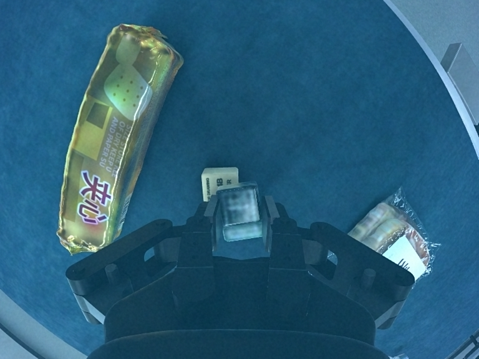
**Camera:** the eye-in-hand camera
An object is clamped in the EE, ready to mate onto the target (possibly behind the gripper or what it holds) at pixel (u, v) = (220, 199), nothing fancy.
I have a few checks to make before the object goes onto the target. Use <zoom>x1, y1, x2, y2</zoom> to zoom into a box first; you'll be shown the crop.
<zoom>180, 140, 330, 290</zoom>
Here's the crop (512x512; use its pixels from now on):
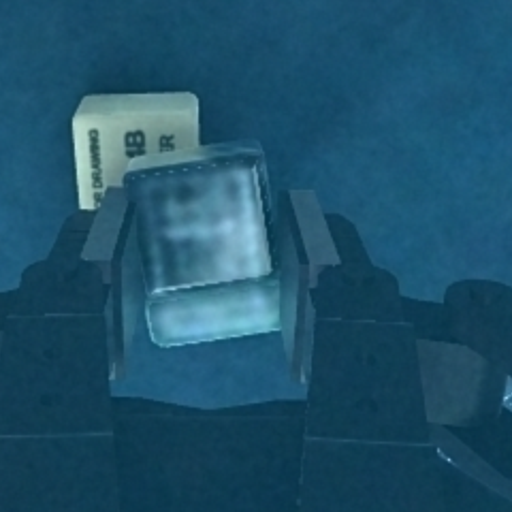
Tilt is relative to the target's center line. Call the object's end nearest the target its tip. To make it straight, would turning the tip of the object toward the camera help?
Yes
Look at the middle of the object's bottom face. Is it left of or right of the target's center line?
Right
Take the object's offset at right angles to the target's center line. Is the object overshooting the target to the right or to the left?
right
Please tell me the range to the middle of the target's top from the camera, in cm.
17.1 cm
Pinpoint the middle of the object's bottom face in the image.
[207, 229]
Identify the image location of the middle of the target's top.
[138, 203]
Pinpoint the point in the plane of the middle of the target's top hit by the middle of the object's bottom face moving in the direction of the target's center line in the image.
[207, 216]
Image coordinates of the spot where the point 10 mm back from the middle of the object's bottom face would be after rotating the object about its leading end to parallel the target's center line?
[208, 251]
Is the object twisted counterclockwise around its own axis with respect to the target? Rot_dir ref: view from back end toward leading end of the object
Yes
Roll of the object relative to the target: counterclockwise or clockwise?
Counterclockwise
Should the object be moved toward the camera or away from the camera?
toward the camera
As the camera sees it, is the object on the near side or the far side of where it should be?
the far side
